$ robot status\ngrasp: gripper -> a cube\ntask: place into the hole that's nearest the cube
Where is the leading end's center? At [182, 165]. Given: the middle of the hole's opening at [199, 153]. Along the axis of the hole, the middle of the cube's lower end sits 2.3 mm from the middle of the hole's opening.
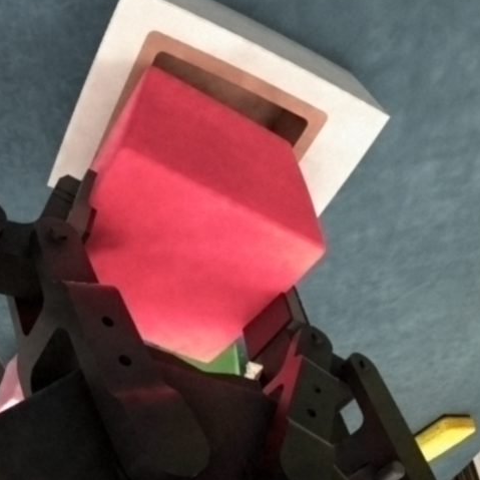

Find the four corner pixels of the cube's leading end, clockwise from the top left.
[150, 62], [291, 142], [207, 245], [81, 185]

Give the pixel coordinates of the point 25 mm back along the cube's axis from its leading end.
[179, 198]

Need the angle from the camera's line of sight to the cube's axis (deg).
31.7

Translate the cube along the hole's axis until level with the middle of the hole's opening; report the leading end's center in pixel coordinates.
[182, 162]

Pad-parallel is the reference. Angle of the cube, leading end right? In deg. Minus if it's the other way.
-0.1

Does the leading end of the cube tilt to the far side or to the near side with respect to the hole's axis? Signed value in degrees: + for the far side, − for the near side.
-0.6

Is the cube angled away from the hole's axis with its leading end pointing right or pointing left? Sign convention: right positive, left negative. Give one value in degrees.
0.3

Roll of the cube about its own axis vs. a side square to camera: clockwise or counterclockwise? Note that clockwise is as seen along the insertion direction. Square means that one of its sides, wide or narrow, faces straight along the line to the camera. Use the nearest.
clockwise

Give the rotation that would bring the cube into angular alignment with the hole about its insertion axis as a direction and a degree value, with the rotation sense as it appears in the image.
anticlockwise 4.8 deg

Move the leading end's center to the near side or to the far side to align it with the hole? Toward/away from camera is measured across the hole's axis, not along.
near side

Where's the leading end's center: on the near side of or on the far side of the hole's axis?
far side
